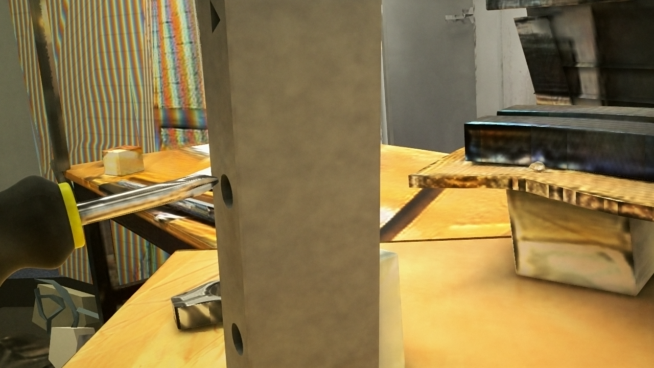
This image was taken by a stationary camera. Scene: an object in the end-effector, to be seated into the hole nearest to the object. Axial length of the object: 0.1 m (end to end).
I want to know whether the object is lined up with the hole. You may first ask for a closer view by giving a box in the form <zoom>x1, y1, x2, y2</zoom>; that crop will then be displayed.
<zoom>100, 90, 260, 250</zoom>
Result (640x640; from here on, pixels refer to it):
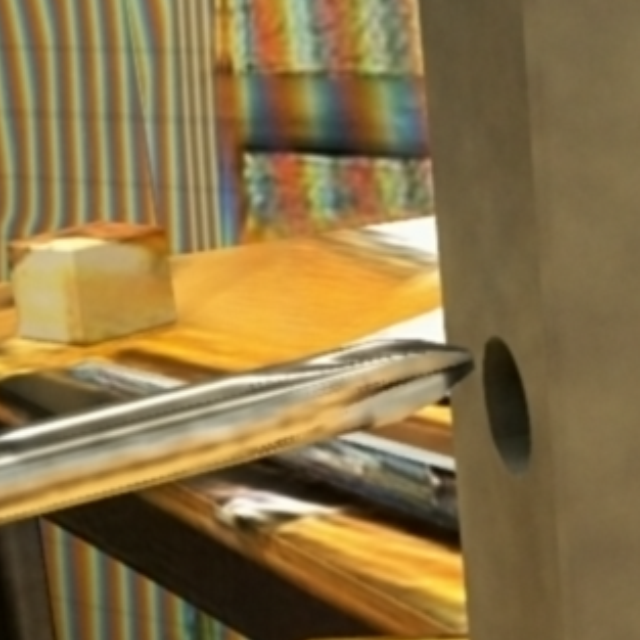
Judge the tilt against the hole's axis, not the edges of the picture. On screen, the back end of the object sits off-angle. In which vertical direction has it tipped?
Down
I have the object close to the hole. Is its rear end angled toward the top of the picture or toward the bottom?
Bottom
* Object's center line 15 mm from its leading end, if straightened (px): (251, 398)
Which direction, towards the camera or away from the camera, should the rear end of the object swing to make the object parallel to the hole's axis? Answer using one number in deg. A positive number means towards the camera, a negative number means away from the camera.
+1
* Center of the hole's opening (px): (506, 407)
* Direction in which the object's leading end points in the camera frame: [0.89, -0.24, 0.39]
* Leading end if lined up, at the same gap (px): (470, 414)
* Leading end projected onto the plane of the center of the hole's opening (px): (507, 352)
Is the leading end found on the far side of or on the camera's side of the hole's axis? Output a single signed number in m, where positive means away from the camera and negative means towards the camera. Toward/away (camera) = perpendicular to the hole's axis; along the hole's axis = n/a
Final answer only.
-0.0028
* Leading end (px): (471, 359)
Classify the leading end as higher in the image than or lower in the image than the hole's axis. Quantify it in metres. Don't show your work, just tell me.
0.0037 m higher
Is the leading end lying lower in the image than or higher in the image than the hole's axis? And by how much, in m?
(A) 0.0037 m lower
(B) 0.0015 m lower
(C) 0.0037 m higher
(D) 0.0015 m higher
C
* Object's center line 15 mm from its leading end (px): (254, 413)
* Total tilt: 4°
